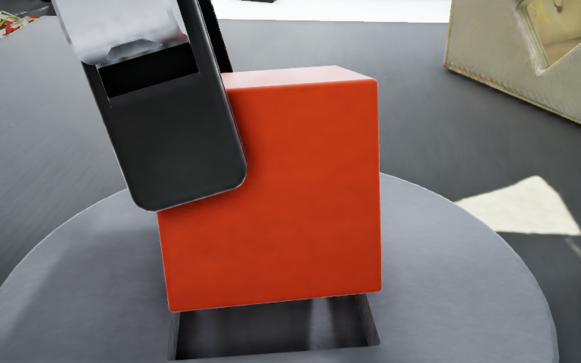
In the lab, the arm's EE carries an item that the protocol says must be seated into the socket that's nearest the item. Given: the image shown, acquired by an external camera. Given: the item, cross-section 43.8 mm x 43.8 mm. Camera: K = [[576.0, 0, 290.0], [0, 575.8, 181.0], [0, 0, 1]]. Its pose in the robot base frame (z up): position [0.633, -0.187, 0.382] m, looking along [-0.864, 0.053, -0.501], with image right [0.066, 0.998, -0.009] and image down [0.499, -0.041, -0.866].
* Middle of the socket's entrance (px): [268, 282]
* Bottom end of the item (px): [270, 261]
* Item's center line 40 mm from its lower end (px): [258, 94]
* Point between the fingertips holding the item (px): [206, 169]
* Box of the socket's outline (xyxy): [165, 225, 381, 361]
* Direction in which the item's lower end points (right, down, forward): [0.06, 0.96, 0.26]
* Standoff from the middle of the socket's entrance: 6 mm
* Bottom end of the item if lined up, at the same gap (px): [268, 263]
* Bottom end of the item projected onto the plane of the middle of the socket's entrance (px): [271, 281]
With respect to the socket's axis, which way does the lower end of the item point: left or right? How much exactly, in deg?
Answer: Right, 2°
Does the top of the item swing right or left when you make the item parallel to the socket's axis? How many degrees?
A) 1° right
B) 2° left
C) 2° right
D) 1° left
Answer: C
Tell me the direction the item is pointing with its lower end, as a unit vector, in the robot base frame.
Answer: [0.26, 0.04, -0.96]
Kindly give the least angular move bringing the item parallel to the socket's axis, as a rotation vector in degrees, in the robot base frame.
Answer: [-2, 15, 0]
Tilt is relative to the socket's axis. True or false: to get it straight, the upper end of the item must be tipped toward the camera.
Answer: True
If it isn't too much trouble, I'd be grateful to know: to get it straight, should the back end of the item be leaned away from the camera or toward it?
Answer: Toward
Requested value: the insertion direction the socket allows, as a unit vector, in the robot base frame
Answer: [0.00, 0.00, -1.00]
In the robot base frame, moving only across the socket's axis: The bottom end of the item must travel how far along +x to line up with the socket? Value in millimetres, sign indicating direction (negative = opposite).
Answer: 0
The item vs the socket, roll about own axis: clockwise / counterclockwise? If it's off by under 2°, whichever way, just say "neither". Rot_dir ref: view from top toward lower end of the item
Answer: neither
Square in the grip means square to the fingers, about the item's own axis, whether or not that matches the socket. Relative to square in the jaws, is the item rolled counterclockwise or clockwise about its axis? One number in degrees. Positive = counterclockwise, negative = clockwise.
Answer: +1
